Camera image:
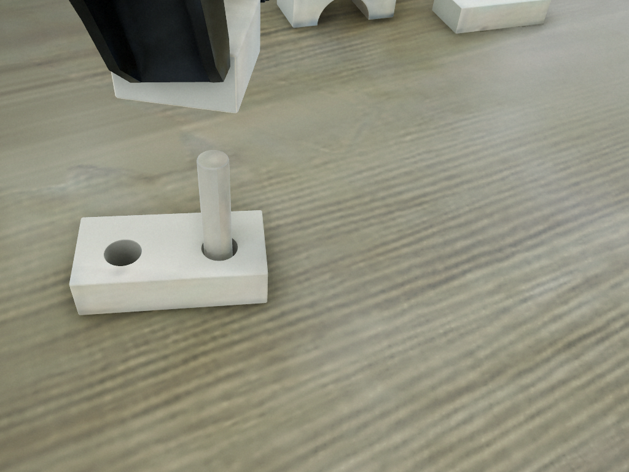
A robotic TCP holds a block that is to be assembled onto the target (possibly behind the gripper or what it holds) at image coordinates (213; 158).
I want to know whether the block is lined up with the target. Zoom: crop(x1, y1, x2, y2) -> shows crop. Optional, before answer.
crop(90, 0, 320, 230)
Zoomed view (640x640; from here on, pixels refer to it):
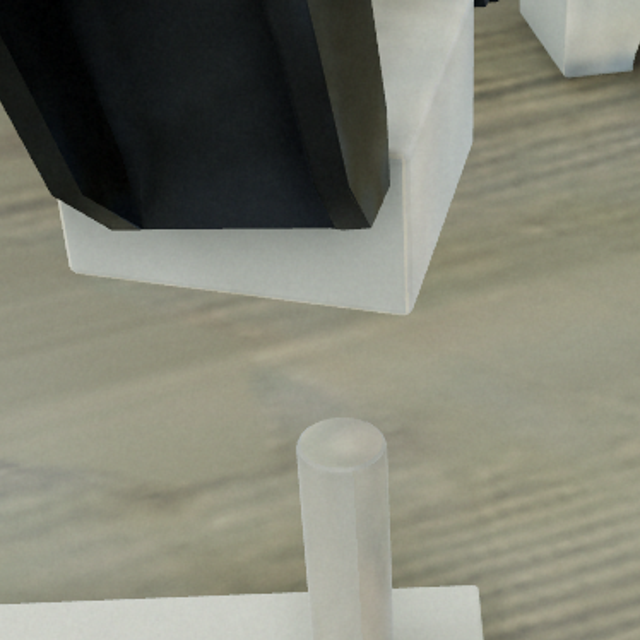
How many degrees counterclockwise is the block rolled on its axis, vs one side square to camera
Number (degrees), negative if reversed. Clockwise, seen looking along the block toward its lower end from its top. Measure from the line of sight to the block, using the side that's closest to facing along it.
-17
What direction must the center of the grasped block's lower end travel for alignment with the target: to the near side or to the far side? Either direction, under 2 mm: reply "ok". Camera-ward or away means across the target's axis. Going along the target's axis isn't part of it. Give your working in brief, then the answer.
Lower end at [283, 206], target at [342, 441]
Gap along the axis ≈ 28.8 mm
Pushed straight on, it lands at [303, 459]
Its miss has a component of 16.6 px to the near side
Scale that way ≈ 6.13 px/mm
Offset = 16.6 / 6.13 = 2.7 mm
Final answer: far side
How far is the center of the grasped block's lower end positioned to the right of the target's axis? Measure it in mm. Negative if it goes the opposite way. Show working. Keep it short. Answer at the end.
Lower end at [283, 206], target at [342, 441]
Gap along the axis ≈ 28.8 mm
Pushed straight on, it lands at [303, 459]
Its miss has a component of 39.8 px left
Scale that way ≈ 9.97 px/mm
Offset = 39.8 / 9.97 = 4.0 mm
Final answer: -4.0
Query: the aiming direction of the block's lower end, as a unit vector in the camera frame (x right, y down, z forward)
[-0.07, 0.71, 0.70]
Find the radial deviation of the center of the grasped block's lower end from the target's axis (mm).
4.8 mm
